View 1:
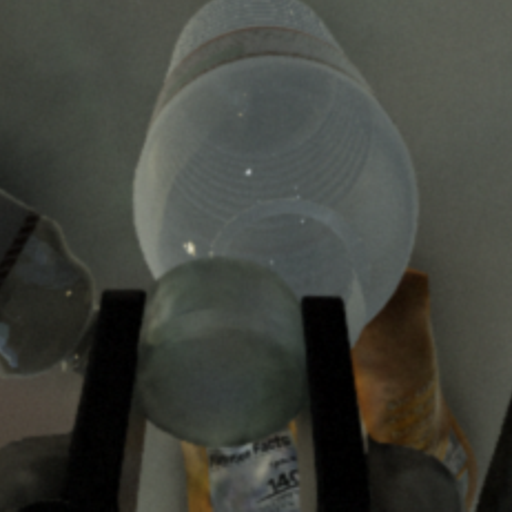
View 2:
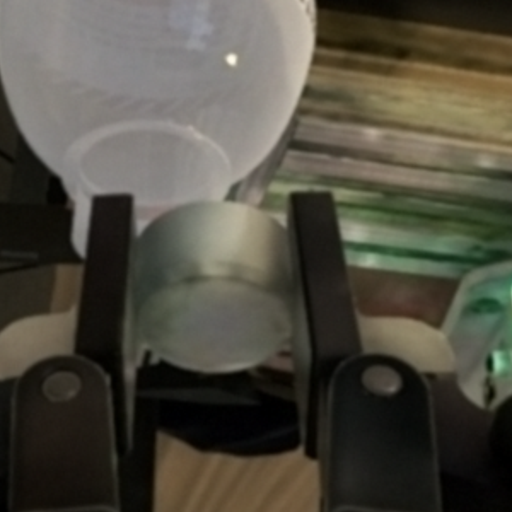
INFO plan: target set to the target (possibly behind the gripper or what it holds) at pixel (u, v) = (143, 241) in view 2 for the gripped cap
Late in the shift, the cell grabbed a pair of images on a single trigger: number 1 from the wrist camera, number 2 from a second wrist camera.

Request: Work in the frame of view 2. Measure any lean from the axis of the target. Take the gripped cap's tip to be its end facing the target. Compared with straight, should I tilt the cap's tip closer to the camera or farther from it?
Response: Closer to the camera.
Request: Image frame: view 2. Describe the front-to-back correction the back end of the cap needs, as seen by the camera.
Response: Leaning away from the camera
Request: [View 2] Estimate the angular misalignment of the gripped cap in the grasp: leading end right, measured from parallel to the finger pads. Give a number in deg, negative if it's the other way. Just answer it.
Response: 1
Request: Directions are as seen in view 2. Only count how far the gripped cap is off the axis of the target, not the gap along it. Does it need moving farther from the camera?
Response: Yes.
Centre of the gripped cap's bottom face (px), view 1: (220, 325)
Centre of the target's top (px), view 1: (293, 314)
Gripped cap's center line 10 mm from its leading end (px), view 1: (220, 368)
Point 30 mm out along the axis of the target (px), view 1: (310, 427)
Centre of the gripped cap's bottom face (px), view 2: (214, 258)
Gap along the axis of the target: 0.4 cm
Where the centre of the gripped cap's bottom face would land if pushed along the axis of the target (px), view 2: (214, 240)
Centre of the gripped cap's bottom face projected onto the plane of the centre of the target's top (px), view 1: (220, 314)
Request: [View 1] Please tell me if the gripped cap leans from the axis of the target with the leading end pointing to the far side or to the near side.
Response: Near side
